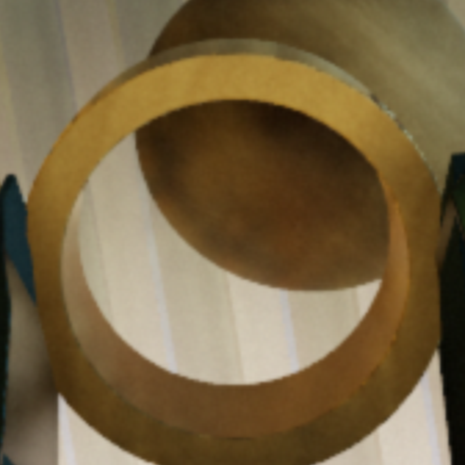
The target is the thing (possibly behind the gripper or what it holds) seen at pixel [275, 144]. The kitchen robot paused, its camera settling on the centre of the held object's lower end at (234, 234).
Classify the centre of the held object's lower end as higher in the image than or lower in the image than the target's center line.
lower
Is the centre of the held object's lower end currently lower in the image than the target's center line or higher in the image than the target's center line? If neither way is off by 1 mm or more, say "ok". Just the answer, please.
lower
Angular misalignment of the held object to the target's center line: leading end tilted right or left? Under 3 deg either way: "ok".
left
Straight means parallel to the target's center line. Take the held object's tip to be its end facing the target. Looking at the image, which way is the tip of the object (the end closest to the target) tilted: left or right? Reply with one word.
left
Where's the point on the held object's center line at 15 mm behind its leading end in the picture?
(235, 270)
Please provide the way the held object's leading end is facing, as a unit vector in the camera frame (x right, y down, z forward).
[0.00, -0.14, 0.99]
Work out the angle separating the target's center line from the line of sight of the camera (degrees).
14.2 deg
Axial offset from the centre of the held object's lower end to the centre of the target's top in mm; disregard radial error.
Can't tell exactly when looking along the axis: probably 0 to 14 mm. A look from the side would settle it.
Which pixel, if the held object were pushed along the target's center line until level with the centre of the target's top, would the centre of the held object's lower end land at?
(243, 225)
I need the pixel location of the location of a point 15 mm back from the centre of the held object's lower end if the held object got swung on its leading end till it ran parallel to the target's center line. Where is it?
(198, 269)
